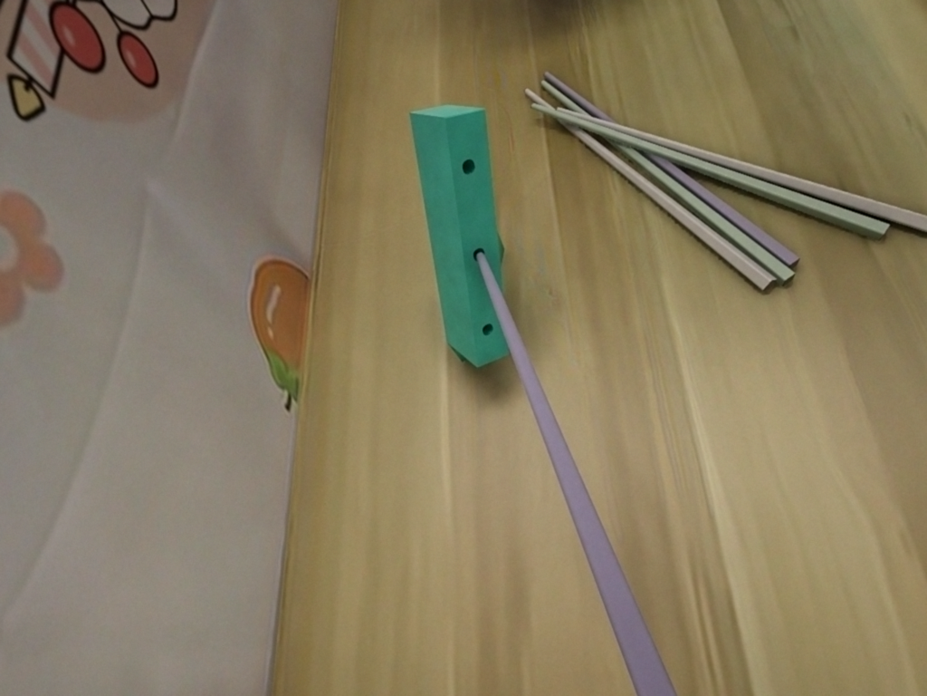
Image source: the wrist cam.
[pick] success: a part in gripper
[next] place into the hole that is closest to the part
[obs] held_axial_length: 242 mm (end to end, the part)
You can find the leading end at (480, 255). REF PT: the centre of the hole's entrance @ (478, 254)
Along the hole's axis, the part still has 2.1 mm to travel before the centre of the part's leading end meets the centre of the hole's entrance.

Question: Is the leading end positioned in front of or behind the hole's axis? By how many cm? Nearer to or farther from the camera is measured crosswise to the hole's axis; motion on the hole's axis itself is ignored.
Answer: 0.05 cm in front

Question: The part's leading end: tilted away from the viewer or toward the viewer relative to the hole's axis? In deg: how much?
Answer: 14 degrees away

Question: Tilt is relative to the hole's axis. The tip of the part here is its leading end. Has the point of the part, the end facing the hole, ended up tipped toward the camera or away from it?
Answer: Away from it

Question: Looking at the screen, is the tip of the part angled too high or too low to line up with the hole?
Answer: Too high

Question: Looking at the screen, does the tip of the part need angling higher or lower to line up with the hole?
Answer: Lower
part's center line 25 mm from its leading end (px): (489, 279)
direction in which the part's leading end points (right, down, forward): [-0.14, -0.56, 0.82]
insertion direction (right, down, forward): [-0.49, -0.39, 0.78]
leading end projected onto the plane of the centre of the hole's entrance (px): (477, 254)
